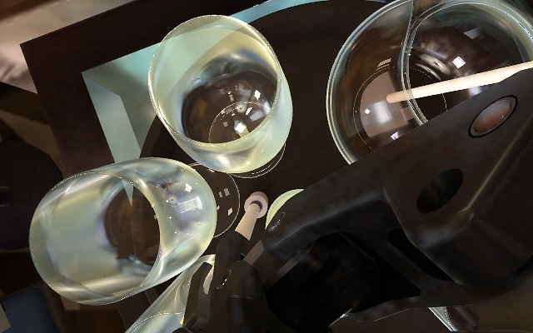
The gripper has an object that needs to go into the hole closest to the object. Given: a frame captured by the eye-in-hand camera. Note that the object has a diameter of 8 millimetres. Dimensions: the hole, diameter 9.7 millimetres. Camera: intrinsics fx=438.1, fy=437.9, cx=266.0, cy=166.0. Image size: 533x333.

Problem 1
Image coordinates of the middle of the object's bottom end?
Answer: (254, 208)
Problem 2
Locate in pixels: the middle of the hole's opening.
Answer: (256, 206)
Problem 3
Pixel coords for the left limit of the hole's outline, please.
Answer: (249, 206)
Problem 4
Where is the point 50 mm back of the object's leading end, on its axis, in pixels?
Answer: (250, 217)
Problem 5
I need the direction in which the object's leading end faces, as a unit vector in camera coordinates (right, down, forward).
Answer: [0.02, -0.01, 1.00]
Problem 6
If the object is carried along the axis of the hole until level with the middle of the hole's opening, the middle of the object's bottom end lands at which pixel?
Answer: (254, 208)
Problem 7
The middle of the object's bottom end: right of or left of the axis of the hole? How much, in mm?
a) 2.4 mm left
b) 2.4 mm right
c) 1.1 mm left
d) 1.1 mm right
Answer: c
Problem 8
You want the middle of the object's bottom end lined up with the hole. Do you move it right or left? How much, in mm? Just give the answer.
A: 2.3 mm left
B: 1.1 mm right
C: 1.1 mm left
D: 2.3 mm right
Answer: B
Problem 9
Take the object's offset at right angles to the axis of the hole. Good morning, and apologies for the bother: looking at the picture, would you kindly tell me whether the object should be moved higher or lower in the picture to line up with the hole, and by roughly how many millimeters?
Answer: Higher, by 1.2 mm
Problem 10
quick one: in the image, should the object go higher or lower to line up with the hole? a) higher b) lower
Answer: a
